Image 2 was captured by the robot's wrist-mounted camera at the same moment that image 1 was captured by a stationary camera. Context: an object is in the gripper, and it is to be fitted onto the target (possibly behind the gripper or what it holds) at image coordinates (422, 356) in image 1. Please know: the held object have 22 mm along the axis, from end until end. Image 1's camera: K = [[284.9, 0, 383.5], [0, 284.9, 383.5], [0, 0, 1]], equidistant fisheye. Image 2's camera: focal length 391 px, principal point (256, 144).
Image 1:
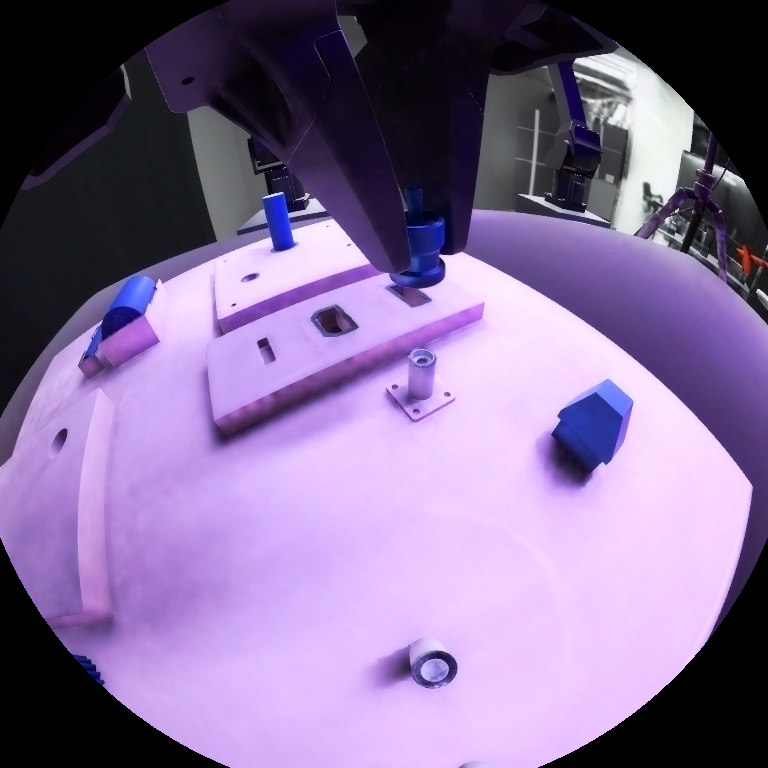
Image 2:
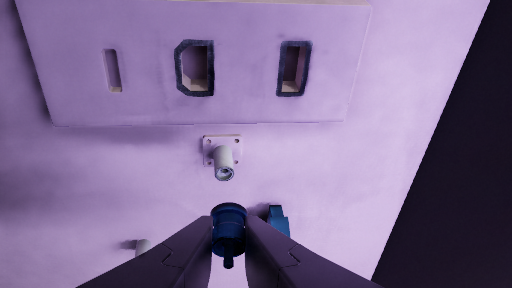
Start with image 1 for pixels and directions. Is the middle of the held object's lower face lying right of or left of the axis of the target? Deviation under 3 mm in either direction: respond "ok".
ok
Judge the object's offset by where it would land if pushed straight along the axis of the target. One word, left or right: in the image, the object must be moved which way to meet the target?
right
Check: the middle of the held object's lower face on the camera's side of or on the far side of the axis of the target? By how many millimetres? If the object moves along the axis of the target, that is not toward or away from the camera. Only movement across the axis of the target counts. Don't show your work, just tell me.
far side, 2.7 mm
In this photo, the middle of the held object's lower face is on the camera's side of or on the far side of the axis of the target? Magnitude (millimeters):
far side, 2.7 mm
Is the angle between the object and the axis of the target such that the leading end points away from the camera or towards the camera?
away
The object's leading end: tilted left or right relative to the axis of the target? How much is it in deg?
right, 1 degree
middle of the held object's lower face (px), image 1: (417, 274)
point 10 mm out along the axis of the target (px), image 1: (423, 329)
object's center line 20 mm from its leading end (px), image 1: (414, 196)
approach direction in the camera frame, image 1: [0.06, 0.68, 0.73]
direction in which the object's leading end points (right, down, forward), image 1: [0.10, 0.61, 0.79]
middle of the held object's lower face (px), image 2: (229, 213)
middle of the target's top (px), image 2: (224, 174)
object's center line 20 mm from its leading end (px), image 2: (228, 261)
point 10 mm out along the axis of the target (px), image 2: (225, 191)
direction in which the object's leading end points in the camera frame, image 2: [-0.04, -0.66, 0.75]
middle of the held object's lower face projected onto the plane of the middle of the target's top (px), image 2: (224, 168)
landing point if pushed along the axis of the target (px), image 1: (416, 350)
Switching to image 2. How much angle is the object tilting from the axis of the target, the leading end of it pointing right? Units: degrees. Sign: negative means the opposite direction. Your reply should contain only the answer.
5
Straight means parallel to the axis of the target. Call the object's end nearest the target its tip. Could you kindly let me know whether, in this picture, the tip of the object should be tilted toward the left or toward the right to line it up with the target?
The tip should be tilted toward the left.
